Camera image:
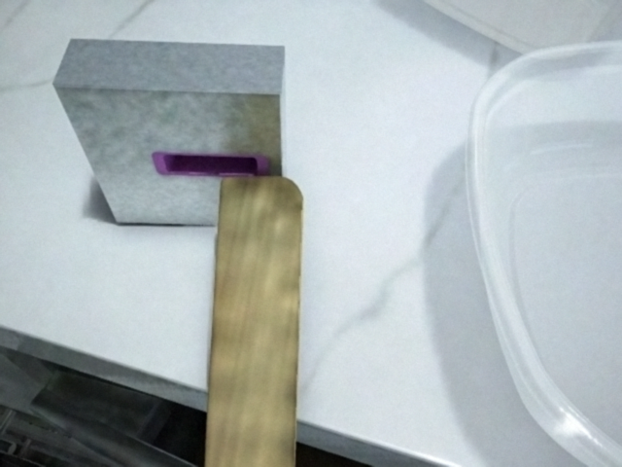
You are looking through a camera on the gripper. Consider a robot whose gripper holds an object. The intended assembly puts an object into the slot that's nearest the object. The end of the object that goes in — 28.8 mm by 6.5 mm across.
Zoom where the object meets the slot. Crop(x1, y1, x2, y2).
crop(110, 137, 440, 467)
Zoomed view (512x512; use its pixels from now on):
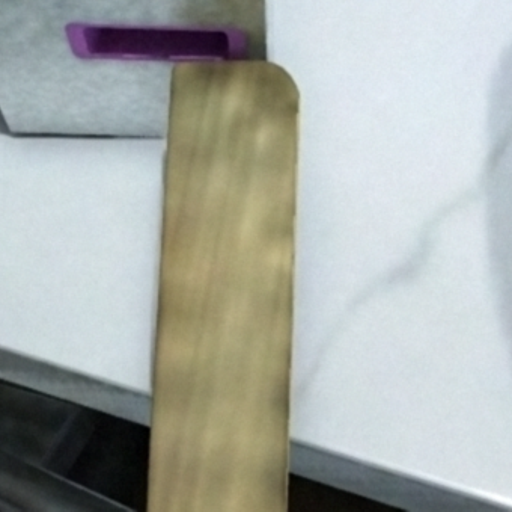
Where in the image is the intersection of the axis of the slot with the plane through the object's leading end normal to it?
[156, 49]
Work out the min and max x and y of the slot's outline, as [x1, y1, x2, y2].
[81, 26, 230, 60]
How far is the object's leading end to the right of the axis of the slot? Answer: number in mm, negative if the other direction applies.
19
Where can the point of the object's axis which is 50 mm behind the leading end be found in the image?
[224, 272]
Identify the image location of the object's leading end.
[238, 65]
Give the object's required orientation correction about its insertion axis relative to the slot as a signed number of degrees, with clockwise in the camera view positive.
-4°
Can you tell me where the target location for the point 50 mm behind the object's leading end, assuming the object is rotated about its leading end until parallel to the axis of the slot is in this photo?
[221, 265]
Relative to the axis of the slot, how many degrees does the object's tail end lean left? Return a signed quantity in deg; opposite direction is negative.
-1
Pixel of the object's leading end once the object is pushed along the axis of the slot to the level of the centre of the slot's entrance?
[239, 59]
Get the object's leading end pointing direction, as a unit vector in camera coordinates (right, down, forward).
[0.01, -0.87, 0.49]
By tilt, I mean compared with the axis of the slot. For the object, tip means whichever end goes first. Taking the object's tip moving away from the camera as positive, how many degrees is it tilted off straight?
-4°
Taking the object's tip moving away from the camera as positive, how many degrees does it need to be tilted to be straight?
4°
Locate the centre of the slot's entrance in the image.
[157, 43]
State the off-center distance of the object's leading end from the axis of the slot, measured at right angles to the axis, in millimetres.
19 mm
